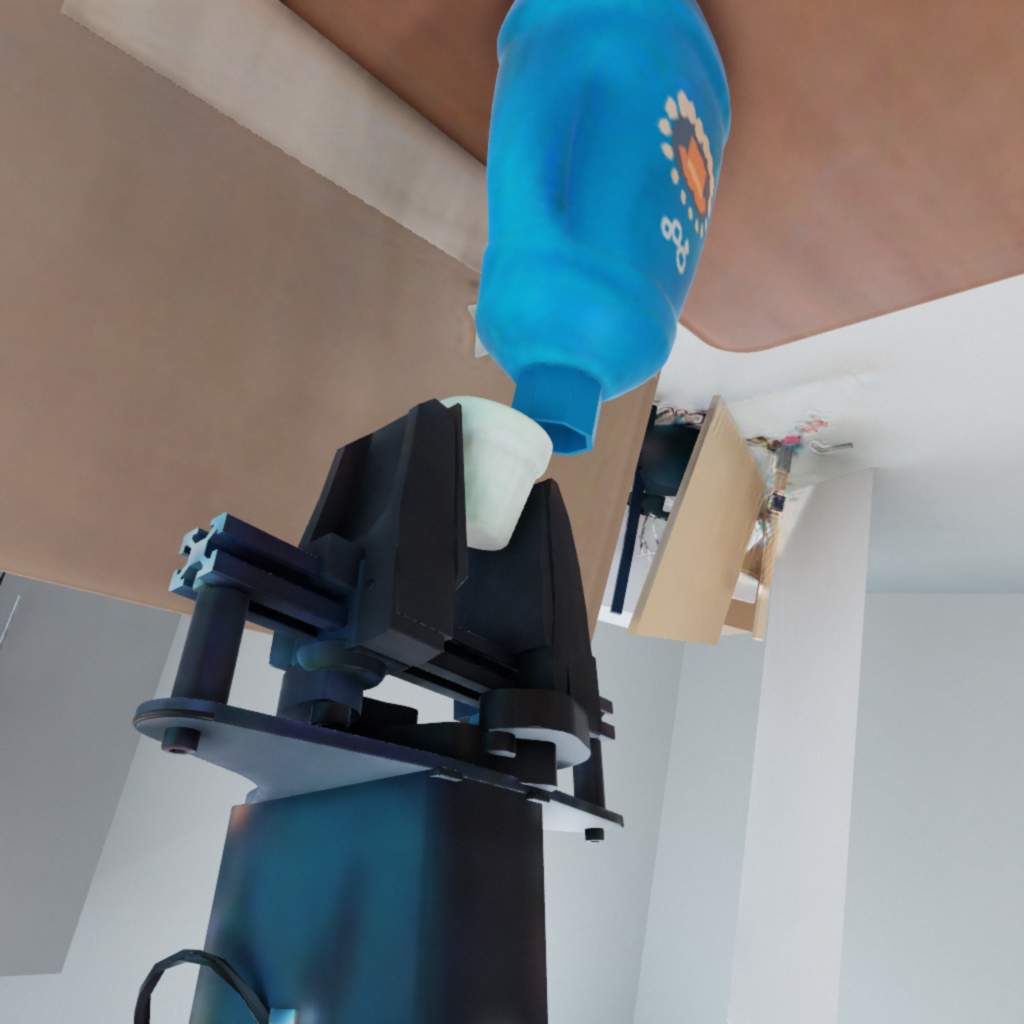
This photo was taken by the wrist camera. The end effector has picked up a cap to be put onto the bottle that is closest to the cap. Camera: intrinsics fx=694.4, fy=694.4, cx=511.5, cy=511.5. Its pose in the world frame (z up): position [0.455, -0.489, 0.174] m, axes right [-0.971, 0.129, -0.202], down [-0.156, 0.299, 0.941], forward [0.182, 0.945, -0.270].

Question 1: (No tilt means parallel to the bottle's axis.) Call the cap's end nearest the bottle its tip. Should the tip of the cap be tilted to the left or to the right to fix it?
The tip should be tilted to the left.
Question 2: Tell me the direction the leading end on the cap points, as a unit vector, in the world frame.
[-0.10, 0.05, -0.99]
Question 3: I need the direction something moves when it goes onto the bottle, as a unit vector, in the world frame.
[0.00, 0.00, -1.00]
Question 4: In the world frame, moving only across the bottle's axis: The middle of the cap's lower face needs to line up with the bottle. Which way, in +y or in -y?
+y
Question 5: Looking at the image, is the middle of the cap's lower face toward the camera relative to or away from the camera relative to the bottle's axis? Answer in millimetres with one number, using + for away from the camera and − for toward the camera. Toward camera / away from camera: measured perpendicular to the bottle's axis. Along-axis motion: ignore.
-12.7
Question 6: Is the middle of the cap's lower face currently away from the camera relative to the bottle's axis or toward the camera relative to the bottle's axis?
Toward
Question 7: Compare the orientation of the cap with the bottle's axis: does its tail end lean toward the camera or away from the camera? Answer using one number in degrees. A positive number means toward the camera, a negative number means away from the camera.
1.6
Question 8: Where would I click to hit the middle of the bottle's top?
(550, 437)
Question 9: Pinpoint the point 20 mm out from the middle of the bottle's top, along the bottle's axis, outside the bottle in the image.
(533, 520)
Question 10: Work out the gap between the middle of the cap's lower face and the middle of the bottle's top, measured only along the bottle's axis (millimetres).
5.7
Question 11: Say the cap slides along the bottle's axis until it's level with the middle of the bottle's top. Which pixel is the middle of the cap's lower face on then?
(500, 402)
